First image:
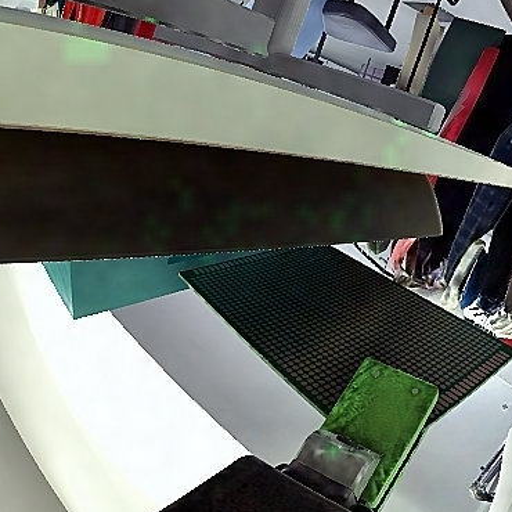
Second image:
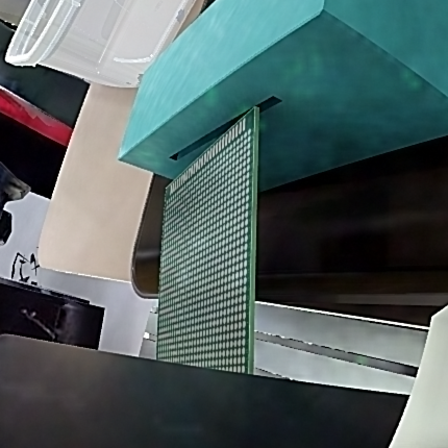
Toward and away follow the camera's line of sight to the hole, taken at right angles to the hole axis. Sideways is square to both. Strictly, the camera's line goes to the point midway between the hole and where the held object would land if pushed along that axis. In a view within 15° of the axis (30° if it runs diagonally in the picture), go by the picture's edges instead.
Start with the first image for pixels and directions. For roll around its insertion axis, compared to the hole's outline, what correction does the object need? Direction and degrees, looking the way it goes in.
Clockwise 4°

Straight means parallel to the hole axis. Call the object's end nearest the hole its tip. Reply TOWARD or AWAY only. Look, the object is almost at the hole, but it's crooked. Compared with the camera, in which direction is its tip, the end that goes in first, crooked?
AWAY

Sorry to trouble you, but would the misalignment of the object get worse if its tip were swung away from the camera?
Yes

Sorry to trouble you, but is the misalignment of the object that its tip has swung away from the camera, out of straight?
Yes

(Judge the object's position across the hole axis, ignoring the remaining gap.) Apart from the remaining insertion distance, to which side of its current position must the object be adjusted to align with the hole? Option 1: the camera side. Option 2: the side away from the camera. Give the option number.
1

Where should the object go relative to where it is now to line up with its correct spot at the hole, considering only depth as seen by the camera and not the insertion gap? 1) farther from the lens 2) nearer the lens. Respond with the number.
2

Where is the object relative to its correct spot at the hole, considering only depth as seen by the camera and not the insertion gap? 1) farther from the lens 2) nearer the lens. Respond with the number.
1
